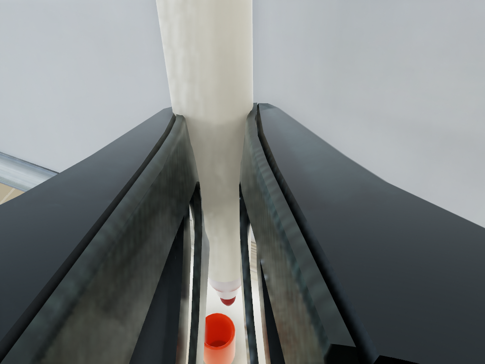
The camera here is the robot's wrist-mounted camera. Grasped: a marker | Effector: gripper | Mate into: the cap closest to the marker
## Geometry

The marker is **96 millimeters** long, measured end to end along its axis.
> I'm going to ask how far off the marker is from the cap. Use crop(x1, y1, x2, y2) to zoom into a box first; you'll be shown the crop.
crop(150, 180, 330, 360)
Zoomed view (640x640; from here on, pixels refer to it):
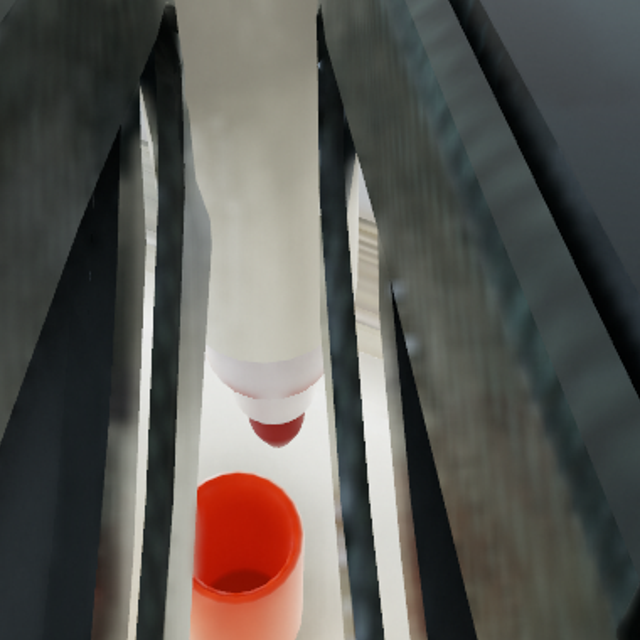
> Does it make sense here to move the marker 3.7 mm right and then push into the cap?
No. That move goes the wrong way. Swing the marker's upper end 5° towards the camera, pivoting on its bottom. Shift the marker 3.7 mm left. Then push it straight in.
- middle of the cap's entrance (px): (236, 534)
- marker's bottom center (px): (278, 437)
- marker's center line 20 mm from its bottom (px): (266, 285)
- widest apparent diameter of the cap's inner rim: 115 px
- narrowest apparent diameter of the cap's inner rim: 110 px
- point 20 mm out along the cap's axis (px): (224, 440)
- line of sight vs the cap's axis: 18°
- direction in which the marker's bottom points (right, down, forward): [0.01, 0.66, 0.75]
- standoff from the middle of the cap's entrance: 20.7 mm
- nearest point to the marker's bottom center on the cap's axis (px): (224, 437)
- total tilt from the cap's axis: 5°
